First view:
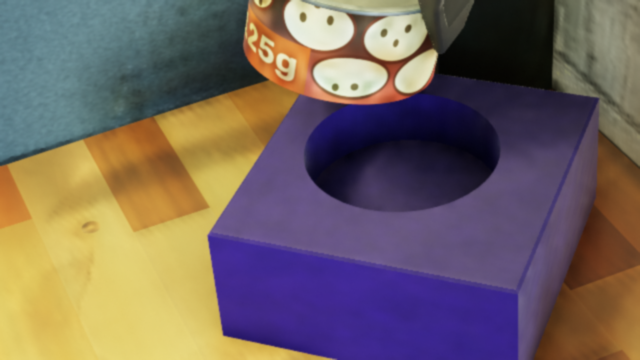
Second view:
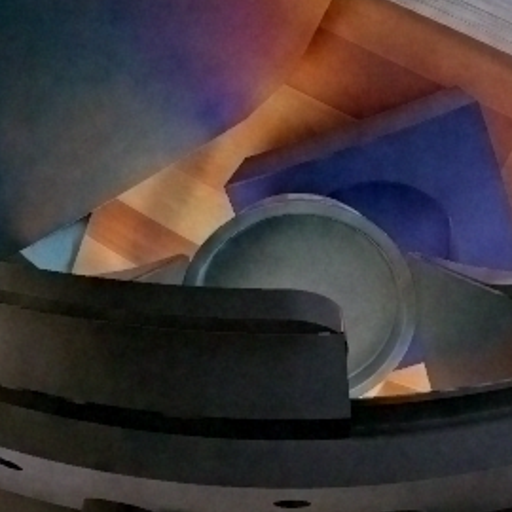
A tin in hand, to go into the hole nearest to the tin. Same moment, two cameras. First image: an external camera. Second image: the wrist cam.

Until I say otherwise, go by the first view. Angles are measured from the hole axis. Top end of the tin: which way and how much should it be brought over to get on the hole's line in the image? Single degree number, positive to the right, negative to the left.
-12.5°

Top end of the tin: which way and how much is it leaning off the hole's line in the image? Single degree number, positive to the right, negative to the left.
12.5°

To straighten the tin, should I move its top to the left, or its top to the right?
Top to the left

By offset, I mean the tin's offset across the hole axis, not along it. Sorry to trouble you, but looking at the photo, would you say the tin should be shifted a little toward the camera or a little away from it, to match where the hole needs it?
toward

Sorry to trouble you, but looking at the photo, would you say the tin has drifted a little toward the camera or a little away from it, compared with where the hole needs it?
away

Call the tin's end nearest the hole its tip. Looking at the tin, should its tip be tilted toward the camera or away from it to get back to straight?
away

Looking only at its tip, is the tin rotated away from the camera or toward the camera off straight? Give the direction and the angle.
Toward the camera, 5.5°

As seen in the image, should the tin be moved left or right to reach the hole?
Right

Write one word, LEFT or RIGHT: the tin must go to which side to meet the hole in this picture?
RIGHT
